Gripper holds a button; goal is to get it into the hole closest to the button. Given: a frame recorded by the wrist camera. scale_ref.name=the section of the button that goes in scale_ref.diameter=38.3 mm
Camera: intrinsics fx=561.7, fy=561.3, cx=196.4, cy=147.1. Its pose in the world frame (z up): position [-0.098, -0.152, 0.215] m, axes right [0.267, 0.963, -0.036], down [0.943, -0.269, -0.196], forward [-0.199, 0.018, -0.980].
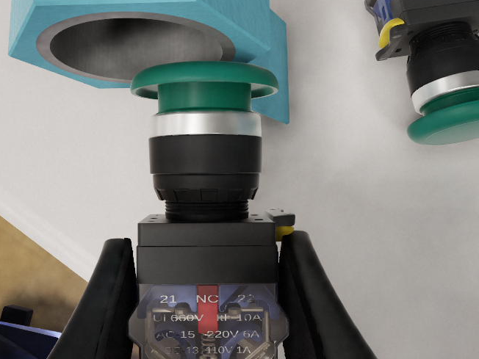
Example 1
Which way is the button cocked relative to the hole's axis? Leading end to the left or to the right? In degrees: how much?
1° left
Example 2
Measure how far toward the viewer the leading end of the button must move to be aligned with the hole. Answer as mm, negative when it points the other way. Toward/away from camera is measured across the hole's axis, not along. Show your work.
Leading end at (204,70), hole at (137,53)
Gap along the axis ≈ 3.5 mm
Pushed straight in, it lands at (203,57)
Its miss has a component of 2.3 px away from the viewer
Scale that way ≈ 1.38 px/mm
Offset = 2.3 / 1.38 = 1.7 mm
Answer: 1.7
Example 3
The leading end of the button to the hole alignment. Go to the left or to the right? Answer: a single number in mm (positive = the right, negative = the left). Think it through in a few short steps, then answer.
Leading end at (204,70), hole at (137,53)
Gap along the axis ≈ 3.5 mm
Pushed straight in, it lands at (203,57)
Its miss has a component of 66.5 px to the right
Scale that way ≈ 3.88 px/mm
Offset = 66.5 / 3.88 = 17.1 mm
Answer: -17.1
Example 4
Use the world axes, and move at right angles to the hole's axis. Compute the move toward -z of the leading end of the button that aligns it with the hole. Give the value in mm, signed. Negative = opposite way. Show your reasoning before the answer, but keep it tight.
Move to the right ≈ -17.2 mm, along [0.26, 0.96, -0.08]
Move away from the viewer ≈ -1.7 mm, along [-0.02, -0.08, -1.00]
z: -17.2 × -0.08 + -1.7 × -1.0 = 3.1 mm
Answer: -3.1
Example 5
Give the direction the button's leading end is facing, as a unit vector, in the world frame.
[-0.95, 0.26, 0.16]
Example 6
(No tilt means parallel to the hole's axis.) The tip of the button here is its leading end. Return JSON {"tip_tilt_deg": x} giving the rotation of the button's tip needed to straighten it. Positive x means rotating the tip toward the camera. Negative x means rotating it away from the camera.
{"tip_tilt_deg": -9}
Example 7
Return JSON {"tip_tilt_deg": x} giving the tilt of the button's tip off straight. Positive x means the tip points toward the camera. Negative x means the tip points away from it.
{"tip_tilt_deg": 9}
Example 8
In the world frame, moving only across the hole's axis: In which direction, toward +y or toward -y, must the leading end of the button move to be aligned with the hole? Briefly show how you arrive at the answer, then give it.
Move to the right ≈ -17.2 mm, along [0.26, 0.96, -0.08]
Move away from the viewer ≈ -1.7 mm, along [-0.02, -0.08, -1.00]
y: -17.2 × 0.96 + -1.7 × -0.08 = -16.4 mm
Answer: -y
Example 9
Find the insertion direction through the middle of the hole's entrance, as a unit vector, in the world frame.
[-0.96, 0.27, 0.00]
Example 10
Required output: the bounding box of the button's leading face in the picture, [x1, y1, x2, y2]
[136, 56, 271, 80]
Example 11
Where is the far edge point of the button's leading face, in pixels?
(200,80)
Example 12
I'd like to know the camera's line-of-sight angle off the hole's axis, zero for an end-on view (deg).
69
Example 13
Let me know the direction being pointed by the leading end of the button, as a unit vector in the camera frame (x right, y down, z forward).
[-0.01, -1.00, 0.04]
